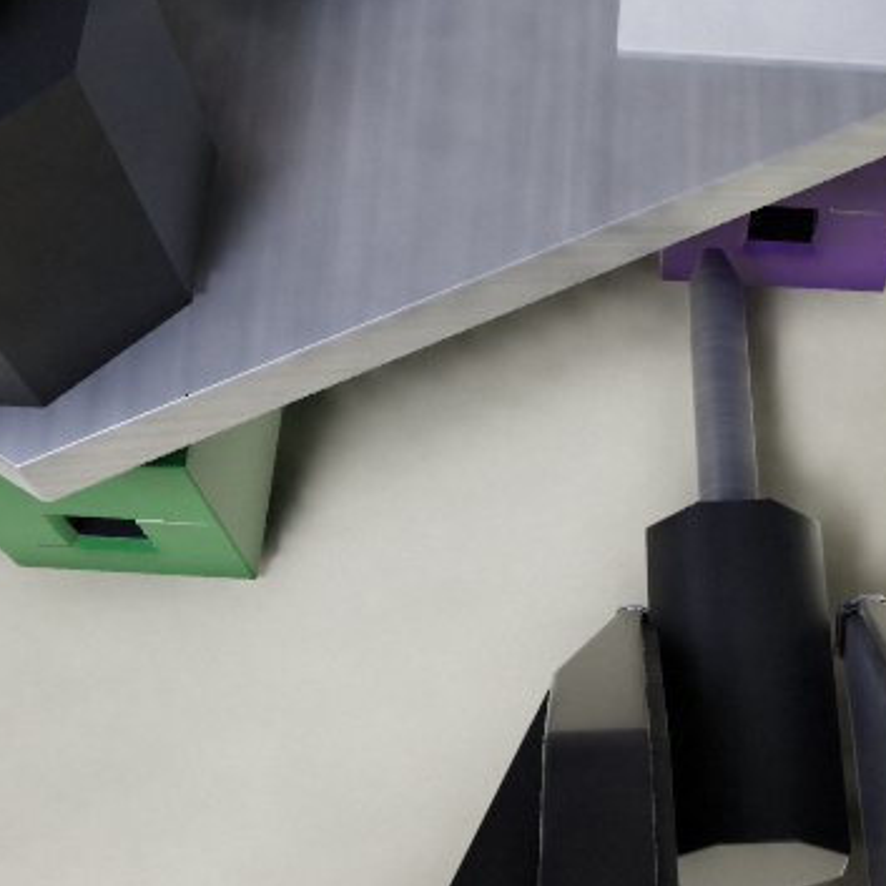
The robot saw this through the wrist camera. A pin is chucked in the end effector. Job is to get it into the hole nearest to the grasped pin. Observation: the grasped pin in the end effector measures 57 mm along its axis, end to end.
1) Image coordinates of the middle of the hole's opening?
(782, 229)
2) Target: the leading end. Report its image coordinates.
(712, 251)
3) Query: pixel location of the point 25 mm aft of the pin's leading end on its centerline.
(728, 493)
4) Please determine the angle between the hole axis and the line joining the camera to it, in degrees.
57°
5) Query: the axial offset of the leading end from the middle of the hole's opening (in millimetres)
3.5 mm
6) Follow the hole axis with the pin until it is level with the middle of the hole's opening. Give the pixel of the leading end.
(714, 218)
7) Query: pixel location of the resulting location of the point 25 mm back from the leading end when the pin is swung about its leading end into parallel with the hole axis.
(699, 507)
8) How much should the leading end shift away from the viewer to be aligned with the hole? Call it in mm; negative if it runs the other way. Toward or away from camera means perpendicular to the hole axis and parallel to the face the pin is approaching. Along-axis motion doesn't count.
1.4
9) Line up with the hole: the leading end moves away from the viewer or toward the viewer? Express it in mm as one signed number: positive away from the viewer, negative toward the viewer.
1.4
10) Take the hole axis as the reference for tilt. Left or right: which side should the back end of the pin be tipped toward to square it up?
Left
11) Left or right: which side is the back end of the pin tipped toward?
Right
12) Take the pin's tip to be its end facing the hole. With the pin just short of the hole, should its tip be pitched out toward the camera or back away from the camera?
Out toward the camera
